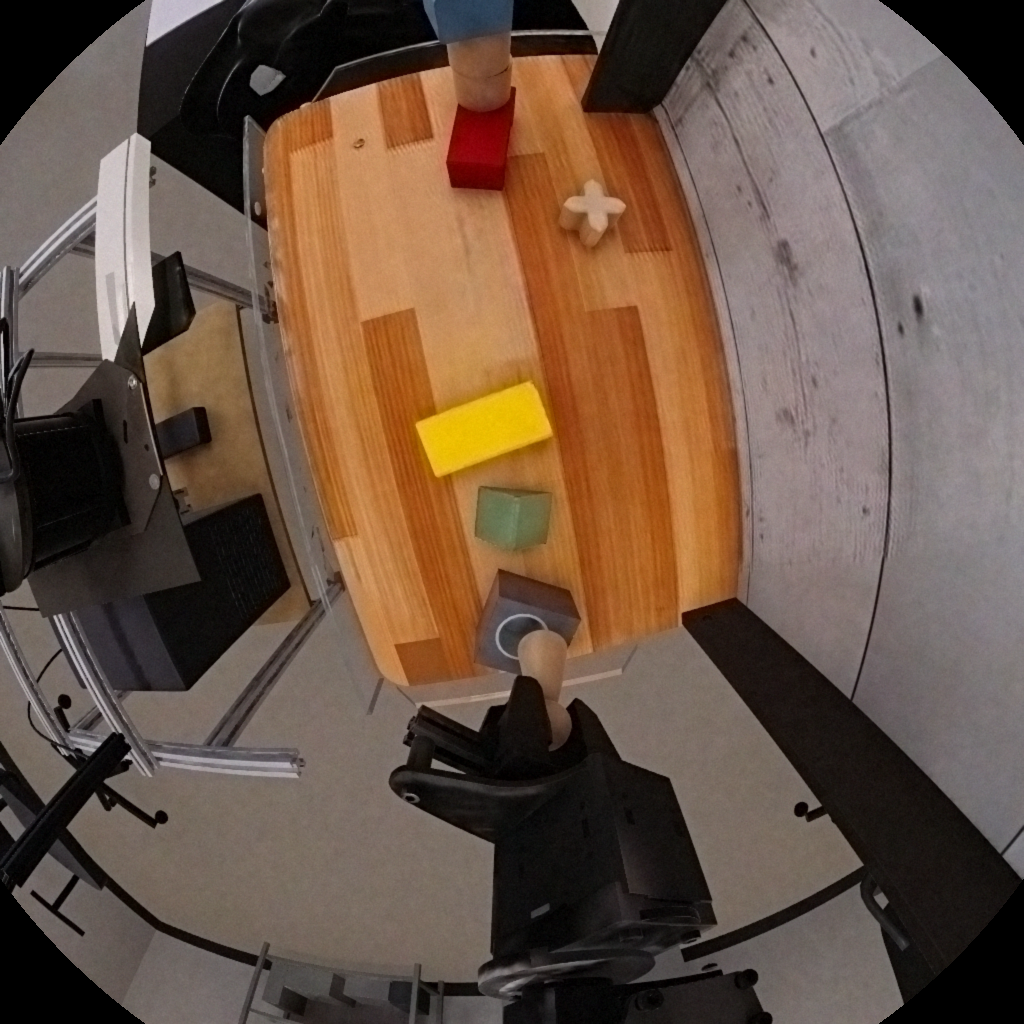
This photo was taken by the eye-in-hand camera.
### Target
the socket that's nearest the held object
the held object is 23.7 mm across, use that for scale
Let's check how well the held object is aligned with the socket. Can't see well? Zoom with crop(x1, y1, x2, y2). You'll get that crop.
crop(460, 560, 590, 690)
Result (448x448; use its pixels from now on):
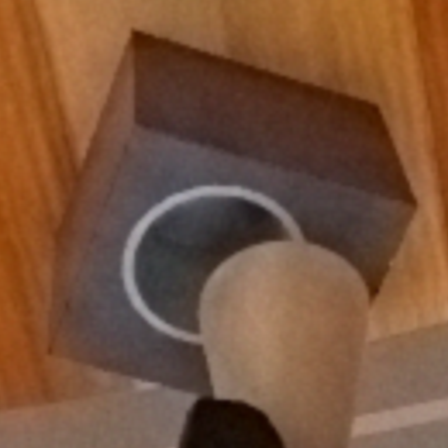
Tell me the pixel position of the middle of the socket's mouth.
(215, 267)
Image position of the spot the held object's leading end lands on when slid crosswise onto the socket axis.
(223, 332)
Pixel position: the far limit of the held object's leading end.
(294, 376)
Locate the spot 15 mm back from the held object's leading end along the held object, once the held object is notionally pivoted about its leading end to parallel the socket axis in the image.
(296, 371)
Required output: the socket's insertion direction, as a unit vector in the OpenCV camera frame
[-0.04, -0.24, 0.97]
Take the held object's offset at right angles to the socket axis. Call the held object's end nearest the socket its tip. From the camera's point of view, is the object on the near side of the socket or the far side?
The near side.
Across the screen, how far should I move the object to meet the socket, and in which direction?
9 mm to the left
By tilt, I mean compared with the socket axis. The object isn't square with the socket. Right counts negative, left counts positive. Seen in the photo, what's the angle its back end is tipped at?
5°
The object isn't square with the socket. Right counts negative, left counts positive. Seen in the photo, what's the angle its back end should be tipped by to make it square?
-5°
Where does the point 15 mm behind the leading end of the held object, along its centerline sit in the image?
(286, 377)
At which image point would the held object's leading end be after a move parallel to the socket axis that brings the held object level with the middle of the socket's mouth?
(271, 247)
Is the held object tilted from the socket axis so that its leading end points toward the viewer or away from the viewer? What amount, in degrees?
3° toward
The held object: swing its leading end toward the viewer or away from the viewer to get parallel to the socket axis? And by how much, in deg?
3° away
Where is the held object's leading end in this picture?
(284, 311)
